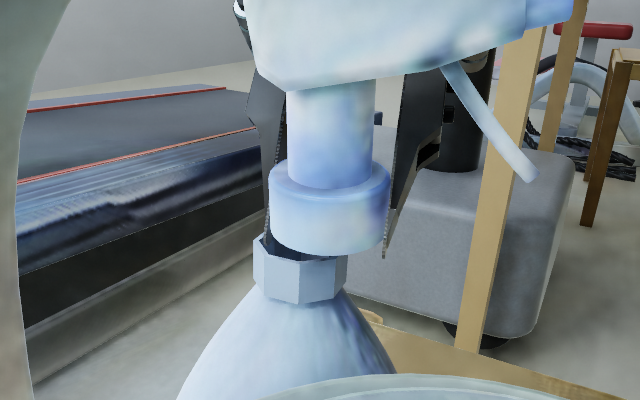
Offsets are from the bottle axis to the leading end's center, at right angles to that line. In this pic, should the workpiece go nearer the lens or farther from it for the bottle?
Farther
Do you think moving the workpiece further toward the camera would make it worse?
Yes
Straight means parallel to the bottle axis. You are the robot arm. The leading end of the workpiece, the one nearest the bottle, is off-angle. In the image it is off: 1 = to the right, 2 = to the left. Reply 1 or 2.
1
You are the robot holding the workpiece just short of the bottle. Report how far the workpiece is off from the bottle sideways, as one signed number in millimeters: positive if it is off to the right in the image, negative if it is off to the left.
+7.6 mm
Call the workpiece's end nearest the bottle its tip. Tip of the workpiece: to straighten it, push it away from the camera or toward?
Toward
